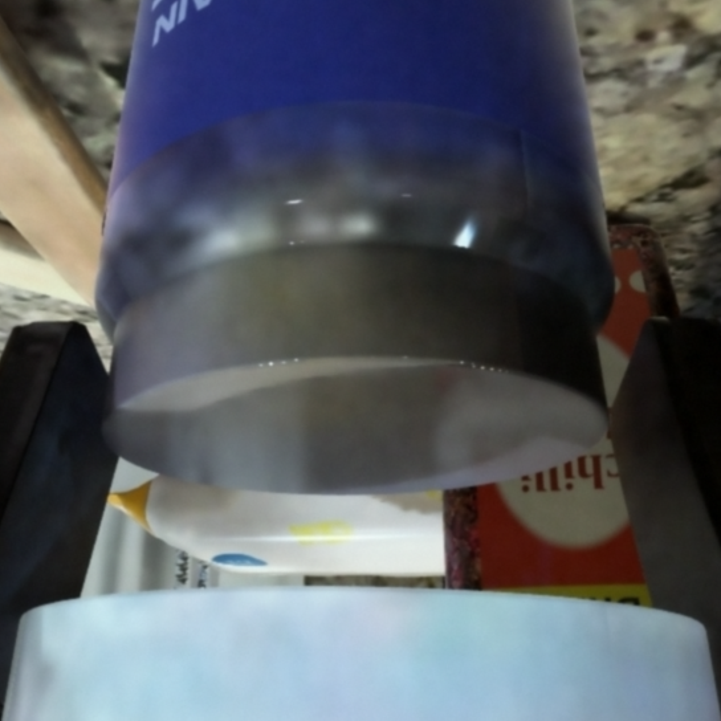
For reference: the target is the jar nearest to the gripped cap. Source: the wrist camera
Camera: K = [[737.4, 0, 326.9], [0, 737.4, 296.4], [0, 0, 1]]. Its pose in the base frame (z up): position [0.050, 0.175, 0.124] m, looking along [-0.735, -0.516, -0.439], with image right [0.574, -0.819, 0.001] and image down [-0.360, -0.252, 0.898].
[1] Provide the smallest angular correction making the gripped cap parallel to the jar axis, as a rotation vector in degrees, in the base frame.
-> [3, -2, 0]
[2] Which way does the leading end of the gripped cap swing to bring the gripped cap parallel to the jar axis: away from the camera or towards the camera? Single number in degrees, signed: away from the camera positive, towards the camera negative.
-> -3
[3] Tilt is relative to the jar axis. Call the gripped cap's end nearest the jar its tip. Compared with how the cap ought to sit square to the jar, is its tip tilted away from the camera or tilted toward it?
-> Away from the camera
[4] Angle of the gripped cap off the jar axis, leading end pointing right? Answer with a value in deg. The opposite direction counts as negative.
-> +1
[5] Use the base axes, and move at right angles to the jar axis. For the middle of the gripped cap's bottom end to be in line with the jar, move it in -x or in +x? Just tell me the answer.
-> -x
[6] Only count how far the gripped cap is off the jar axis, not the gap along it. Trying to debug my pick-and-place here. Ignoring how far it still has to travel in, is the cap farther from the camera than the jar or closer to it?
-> Closer
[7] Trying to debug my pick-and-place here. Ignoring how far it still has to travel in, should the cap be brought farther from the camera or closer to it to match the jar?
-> Farther
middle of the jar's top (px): x=353, y=450
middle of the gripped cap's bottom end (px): x=356, y=629
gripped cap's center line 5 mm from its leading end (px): x=356, y=684
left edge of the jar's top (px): x=109, y=452
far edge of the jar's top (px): x=353, y=498
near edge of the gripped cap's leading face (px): x=356, y=583
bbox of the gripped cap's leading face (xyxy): [22, 582, 704, 651]
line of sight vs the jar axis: 76°
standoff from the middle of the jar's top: 19.6 mm
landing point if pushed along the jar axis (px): x=353, y=444
